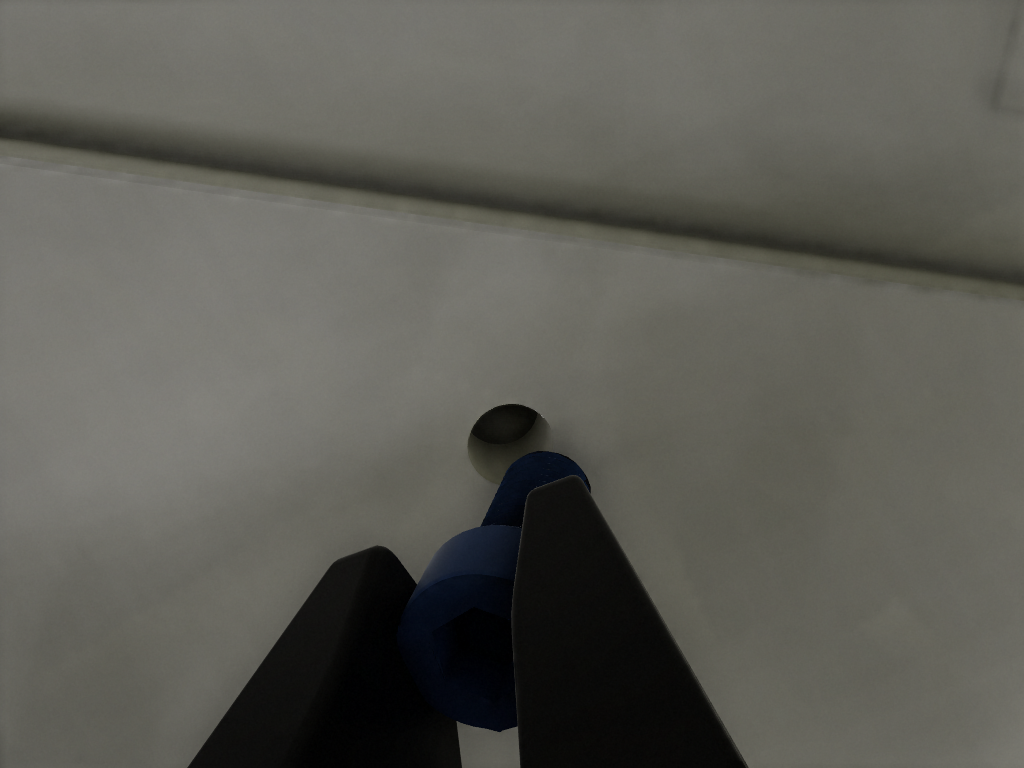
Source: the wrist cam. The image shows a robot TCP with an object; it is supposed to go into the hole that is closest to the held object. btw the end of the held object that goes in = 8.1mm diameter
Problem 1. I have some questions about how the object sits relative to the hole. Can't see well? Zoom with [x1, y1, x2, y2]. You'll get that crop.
[420, 370, 810, 760]
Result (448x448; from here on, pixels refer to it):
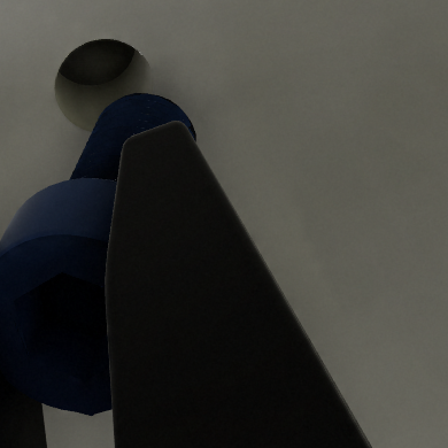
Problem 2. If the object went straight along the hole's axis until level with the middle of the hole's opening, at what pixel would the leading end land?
[121, 67]
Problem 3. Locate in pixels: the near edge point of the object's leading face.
[131, 90]
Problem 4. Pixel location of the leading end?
[145, 137]
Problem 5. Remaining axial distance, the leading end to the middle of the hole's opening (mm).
18 mm
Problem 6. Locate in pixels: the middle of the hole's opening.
[104, 86]
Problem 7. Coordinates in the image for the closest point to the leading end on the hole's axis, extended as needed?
[125, 159]
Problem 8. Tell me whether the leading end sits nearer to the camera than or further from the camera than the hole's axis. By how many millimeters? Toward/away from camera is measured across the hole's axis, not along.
1 mm nearer
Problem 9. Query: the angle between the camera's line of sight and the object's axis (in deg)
25.9
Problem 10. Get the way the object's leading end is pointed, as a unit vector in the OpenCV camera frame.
[0.18, -0.33, 0.93]
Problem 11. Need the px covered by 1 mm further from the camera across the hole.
10.2
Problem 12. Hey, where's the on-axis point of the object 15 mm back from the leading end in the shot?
[111, 225]
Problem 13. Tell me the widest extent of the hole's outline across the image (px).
98
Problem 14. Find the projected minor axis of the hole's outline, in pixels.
91
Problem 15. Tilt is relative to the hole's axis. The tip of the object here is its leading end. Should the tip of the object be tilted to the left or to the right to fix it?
The tip should be tilted to the left.
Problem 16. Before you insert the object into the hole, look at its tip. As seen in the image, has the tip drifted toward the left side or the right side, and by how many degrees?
The right side, 16.3 degrees
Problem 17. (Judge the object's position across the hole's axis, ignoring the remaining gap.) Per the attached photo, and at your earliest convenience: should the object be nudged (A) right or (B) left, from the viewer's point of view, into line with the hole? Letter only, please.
B
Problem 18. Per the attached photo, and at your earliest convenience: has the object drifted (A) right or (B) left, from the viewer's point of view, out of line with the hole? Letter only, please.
A
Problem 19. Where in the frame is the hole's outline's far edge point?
[118, 130]
